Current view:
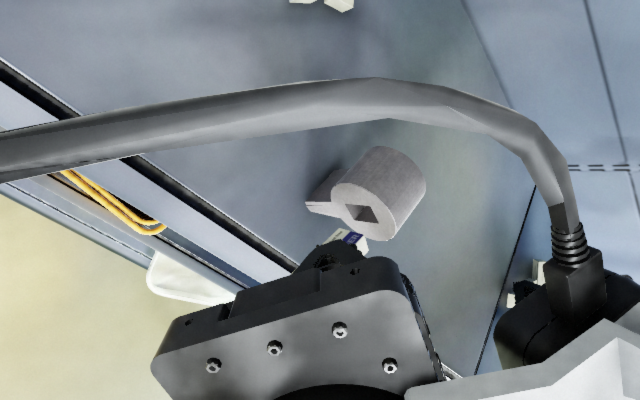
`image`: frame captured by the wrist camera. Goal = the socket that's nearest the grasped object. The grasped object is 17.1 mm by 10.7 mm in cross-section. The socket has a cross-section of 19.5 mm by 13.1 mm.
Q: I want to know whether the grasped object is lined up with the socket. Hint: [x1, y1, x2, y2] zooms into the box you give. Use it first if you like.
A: [310, 170, 430, 290]
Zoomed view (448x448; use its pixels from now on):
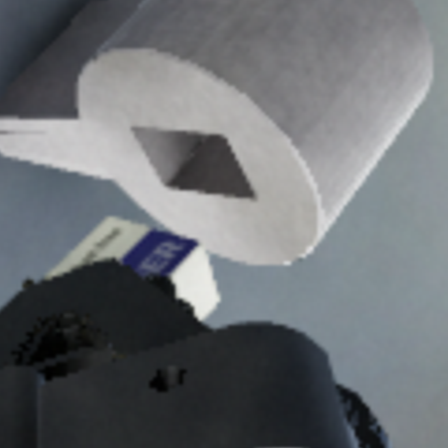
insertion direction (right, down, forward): [0.60, -0.65, 0.47]
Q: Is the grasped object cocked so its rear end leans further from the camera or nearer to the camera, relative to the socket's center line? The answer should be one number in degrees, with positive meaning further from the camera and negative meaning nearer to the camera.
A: -6
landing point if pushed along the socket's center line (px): (239, 162)
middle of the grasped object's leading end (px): (164, 257)
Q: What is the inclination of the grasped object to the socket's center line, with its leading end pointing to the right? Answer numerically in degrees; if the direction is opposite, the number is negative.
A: 5
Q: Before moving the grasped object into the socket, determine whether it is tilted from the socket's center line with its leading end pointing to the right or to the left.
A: right
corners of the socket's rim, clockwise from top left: (128, 125), (224, 134), (259, 200), (164, 187)
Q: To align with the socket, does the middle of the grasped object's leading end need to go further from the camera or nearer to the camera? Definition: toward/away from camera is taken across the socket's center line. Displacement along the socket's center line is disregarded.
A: further
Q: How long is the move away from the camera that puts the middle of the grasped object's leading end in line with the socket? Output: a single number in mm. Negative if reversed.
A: 8
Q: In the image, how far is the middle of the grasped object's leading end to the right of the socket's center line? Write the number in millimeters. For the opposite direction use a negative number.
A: 5
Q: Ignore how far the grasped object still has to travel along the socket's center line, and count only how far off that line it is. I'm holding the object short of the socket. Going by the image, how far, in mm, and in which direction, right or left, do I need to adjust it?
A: 5 mm, left
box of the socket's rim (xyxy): [128, 125, 259, 200]
